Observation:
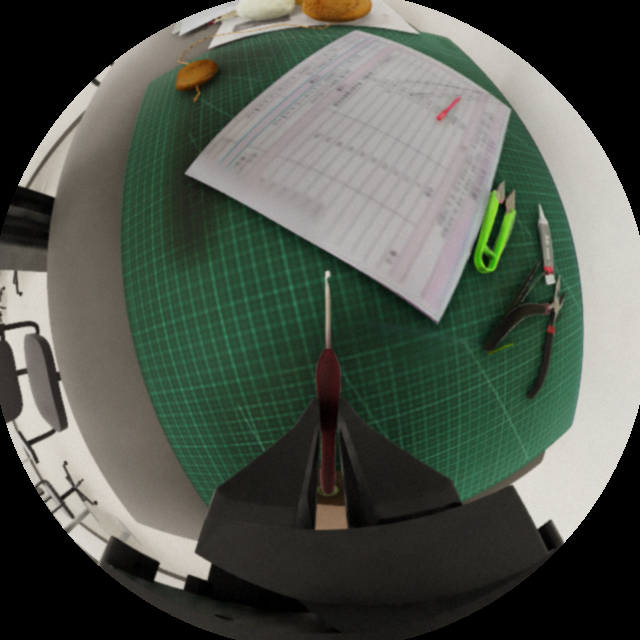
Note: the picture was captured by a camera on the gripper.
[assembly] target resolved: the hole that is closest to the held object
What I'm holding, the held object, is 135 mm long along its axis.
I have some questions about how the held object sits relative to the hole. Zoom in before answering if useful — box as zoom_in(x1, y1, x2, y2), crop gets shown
zoom_in(260, 450, 360, 550)
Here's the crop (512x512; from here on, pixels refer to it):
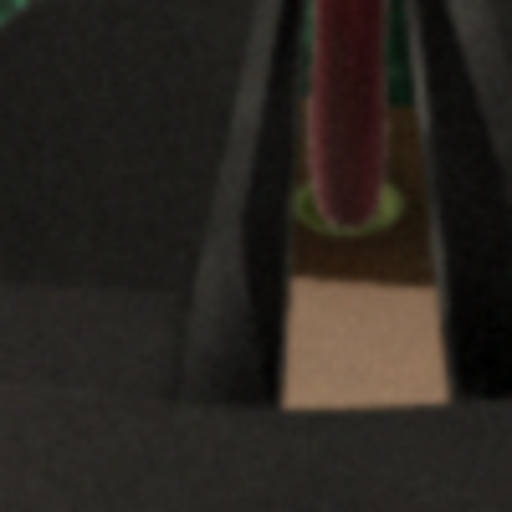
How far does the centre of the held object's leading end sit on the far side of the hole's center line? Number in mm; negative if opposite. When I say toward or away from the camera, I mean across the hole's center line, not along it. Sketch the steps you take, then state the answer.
Leading end at [348, 218], hole at [348, 204]
Gap along the axis ≈ 2.9 mm
Pushed straight in, it lands at [348, 232]
Its miss has a component of 28.1 px towards the camera
Scale that way ≈ 5.18 px/mm
Offset = 28.1 / 5.18 = 5.4 mm
=> -5.4
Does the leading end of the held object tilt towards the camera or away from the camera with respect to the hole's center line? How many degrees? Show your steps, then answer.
If it were straight, the held object would be seen about 42° from end-on
It's seen about 38° from end-on
Its tail end leans 42 - 38 = 4° towards the camera, so its leading end points away from the camera
=> Away, 4°
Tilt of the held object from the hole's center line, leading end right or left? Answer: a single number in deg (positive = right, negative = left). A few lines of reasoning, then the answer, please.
Leading end at [348, 218]
30 mm back along its center line: [349, 64]
If it were straight, that would be at [351, 51]
The difference has a component of 1.8 px left
At about 8.83 px/mm, that's 1.8 / 8.83 = 0.2 mm
Its tail end leans asin(0.2 / 30) = 0° that way
=> 0
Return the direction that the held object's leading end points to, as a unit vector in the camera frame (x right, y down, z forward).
[0.01, 0.99, 0.15]
